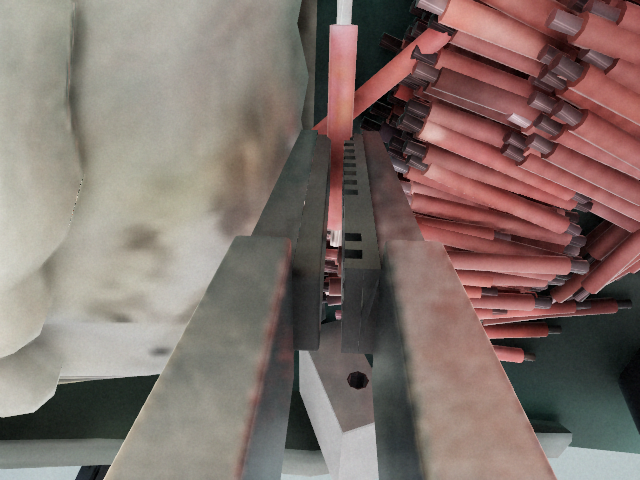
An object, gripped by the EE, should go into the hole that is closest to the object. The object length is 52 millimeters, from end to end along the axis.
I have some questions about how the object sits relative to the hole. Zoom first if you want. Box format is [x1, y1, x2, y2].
[160, 120, 500, 460]
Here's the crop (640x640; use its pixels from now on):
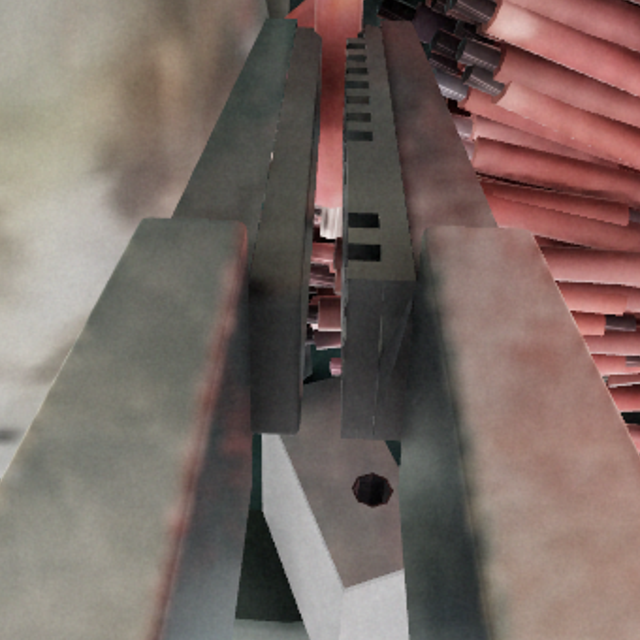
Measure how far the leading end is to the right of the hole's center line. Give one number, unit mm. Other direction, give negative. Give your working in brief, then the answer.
Leading end at (331, 235), hole at (372, 489)
Gap along the axis ≈ 53.5 mm
Pushed straight in, it lands at (317, 495)
Its miss has a component of 54.5 px to the left
Scale that way ≈ 6.1 px/mm
Offset = 54.5 / 6.1 = 8.9 mm
Answer: -8.9
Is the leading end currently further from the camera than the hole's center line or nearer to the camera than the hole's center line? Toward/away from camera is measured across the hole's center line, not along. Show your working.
Leading end at (331, 235), hole at (372, 489)
Gap along the axis ≈ 53.5 mm
Pushed straight in, it lands at (317, 495)
Its miss has a component of 11.9 px nearer to the camera
Scale that way ≈ 5.16 px/mm
Offset = 11.9 / 5.16 = 2.3 mm
Answer: nearer
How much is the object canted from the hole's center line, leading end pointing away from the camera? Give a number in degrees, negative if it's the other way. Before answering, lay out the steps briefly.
Leading end at (331, 235)
20 mm back along its center line: (336, 83)
If it were straight, that would be at (338, 92)
The difference has a component of 10.4 px further from the camera
At about 4.1 px/mm, that's 10.4 / 4.1 = 2.5 mm
Its back end leans asin(2.5 / 20) = 7° that way, so its leading end points nearer to the camera
Answer: -7
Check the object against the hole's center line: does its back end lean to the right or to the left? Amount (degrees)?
left, 1°
